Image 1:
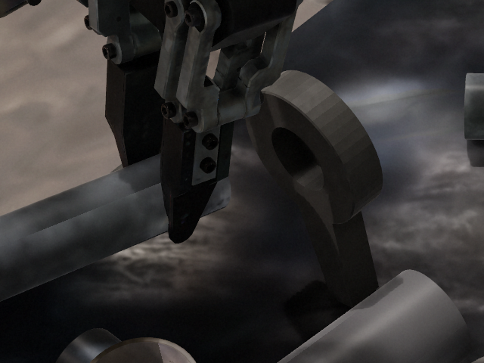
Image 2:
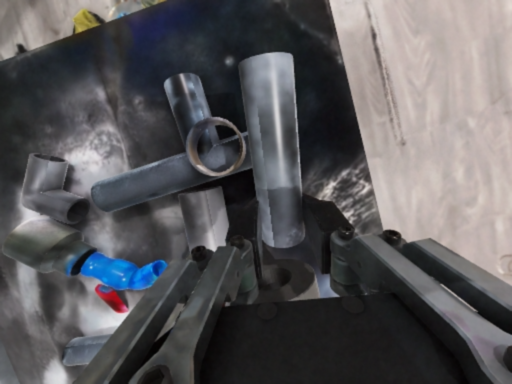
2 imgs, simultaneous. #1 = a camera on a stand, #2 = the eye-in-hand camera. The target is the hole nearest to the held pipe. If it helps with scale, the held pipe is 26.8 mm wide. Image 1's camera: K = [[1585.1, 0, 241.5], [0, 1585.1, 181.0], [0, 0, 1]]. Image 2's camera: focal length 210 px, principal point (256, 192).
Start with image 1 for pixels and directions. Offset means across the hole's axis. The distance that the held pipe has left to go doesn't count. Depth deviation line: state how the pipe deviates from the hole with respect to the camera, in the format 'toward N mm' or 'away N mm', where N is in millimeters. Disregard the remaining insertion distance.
away 4.1 mm
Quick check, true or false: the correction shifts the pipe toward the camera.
True
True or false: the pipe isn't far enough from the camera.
False
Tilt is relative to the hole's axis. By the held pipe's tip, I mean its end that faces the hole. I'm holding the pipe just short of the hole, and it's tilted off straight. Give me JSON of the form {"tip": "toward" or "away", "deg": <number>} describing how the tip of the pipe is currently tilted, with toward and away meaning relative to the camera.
{"tip": "away", "deg": 6}
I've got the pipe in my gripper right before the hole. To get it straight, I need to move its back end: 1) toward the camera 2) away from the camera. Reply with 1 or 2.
2
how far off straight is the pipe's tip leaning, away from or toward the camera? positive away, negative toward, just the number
+6°
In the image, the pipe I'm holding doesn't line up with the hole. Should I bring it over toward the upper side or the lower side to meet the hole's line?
lower
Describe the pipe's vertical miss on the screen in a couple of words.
Too far up
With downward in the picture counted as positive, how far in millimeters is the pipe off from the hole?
-14.8 mm
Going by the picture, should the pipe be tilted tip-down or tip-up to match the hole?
tip-up
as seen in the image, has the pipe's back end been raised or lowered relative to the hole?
it's been raised.
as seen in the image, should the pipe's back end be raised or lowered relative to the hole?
it should be lowered.
